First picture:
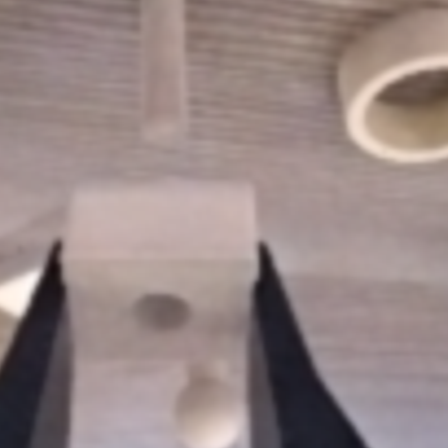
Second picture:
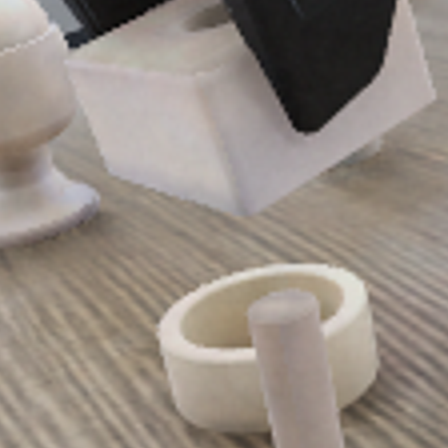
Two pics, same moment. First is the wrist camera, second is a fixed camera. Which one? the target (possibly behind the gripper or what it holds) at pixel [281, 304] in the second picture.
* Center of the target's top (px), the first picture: [164, 131]
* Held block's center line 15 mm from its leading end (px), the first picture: [160, 309]
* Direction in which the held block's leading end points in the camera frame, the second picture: [0.38, 0.83, 0.41]

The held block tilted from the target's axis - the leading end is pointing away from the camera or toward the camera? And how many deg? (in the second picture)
Away, 5 degrees

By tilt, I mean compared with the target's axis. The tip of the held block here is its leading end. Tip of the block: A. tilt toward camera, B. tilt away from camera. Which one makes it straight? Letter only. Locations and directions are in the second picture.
A
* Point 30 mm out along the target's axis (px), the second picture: [226, 64]

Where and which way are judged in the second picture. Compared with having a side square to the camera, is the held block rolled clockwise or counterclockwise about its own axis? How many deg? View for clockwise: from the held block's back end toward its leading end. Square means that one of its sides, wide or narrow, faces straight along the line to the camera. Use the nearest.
Counterclockwise, 32 degrees
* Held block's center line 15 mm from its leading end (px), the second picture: [223, 17]
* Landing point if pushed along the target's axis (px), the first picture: [160, 139]
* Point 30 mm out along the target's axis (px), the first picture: [165, 277]
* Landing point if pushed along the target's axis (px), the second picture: [300, 297]

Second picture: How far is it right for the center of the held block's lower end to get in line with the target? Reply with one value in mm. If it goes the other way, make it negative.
-2.4

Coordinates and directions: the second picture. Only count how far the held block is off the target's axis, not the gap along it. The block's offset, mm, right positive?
2.4 mm
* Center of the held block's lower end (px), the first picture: [161, 235]
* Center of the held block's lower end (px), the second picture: [265, 137]
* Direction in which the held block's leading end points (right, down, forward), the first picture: [-0.02, -0.64, 0.77]

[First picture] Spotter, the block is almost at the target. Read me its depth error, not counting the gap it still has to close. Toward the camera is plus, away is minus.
-2.4 mm

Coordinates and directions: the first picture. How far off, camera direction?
2.4 mm too far from the camera.

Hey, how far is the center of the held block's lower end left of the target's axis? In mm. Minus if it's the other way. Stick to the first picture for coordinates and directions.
0.7
